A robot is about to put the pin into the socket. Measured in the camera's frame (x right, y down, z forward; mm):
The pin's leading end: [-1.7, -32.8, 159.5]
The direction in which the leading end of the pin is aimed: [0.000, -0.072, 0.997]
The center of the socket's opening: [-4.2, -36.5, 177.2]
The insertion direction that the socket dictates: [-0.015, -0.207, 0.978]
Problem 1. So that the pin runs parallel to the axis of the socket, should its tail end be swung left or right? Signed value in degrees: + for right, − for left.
1
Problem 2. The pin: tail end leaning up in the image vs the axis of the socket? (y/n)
Yes
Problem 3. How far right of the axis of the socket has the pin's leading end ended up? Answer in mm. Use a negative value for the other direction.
2.2
